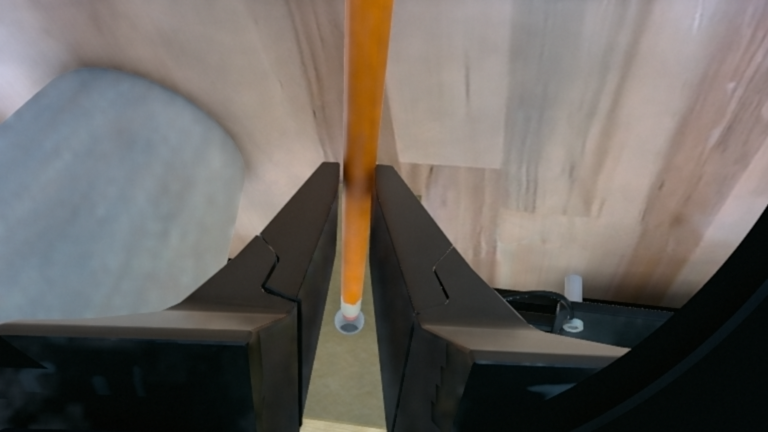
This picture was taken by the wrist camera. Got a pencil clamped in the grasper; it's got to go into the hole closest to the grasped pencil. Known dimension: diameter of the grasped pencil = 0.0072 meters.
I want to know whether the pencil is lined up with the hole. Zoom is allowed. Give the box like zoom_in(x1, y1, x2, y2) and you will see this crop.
zoom_in(290, 240, 400, 350)
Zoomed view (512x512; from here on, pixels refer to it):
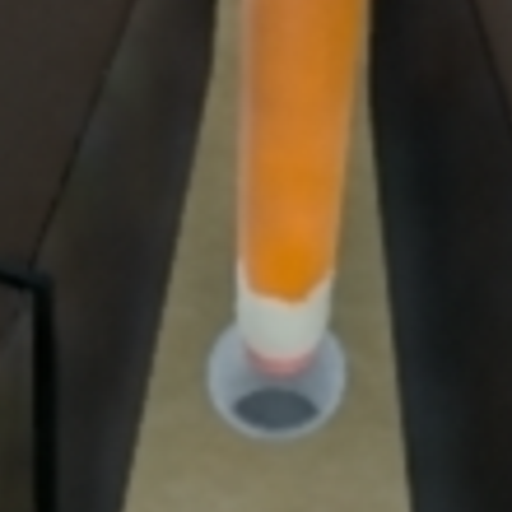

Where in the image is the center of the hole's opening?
[276, 373]

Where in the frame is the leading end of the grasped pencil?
[280, 340]

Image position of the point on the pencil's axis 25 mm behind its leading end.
[287, 231]

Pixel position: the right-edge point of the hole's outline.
[338, 375]

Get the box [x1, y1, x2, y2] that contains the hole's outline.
[214, 315, 338, 432]

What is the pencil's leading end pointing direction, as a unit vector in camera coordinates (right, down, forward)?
[-0.07, 0.47, 0.88]

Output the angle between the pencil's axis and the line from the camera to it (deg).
18

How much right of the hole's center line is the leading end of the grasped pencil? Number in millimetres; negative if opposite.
0.2

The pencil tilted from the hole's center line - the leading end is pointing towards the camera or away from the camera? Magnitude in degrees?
4° away

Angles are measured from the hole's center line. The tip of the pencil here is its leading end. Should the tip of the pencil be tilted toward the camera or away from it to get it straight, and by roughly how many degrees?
Toward the camera, 4°

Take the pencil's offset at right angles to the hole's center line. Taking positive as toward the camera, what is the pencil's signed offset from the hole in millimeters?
+1.7 mm

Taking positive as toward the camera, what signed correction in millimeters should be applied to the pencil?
-1.7 mm

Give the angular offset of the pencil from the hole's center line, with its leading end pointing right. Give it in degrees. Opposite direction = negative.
0

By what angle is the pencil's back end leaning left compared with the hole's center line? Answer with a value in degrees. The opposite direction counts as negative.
0

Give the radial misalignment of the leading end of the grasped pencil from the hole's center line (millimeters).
1.7

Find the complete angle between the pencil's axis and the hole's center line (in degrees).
5
